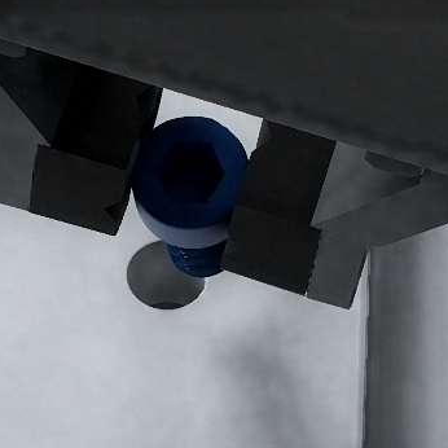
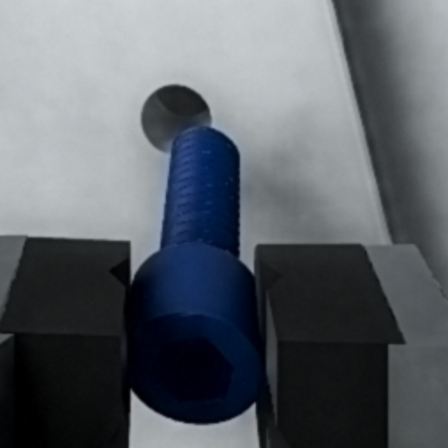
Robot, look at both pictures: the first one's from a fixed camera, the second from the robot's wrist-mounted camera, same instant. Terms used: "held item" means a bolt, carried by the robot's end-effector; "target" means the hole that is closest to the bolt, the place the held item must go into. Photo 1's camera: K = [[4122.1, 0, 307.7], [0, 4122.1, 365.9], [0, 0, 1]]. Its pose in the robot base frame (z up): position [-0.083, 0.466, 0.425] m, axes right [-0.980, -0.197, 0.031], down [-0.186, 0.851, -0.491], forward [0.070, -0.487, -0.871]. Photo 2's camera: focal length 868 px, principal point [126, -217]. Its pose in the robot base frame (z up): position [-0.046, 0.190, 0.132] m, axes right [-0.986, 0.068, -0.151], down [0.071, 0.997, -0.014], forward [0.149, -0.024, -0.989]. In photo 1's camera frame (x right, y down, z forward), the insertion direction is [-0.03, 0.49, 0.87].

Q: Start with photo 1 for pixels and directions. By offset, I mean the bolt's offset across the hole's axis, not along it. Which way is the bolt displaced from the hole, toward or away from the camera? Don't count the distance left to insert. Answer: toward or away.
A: toward
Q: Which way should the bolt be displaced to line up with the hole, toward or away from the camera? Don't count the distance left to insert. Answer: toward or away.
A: away
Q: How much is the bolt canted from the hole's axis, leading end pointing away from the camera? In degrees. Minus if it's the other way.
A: 16
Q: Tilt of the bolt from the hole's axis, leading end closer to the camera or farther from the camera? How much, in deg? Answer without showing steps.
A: farther, 16°
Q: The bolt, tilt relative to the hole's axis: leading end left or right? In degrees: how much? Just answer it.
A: right, 3°
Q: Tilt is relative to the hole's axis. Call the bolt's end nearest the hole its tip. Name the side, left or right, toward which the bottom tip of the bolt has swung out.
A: right
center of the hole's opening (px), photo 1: [167, 274]
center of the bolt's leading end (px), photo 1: [203, 243]
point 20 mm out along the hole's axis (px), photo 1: [167, 181]
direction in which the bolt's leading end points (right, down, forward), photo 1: [0.03, 0.24, 0.97]
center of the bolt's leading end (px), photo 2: [205, 153]
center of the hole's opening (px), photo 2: [176, 120]
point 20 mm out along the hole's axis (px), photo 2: [158, 190]
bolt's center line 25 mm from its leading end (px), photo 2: [194, 338]
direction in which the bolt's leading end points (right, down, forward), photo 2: [0.13, -0.26, 0.96]
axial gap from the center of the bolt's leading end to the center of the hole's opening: 9.2 mm
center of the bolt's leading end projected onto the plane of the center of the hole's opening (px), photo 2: [209, 124]
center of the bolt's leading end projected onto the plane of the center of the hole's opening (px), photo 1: [202, 285]
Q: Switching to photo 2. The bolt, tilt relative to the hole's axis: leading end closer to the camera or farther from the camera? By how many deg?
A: closer, 15°
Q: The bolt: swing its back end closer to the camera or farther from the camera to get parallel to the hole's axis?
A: closer
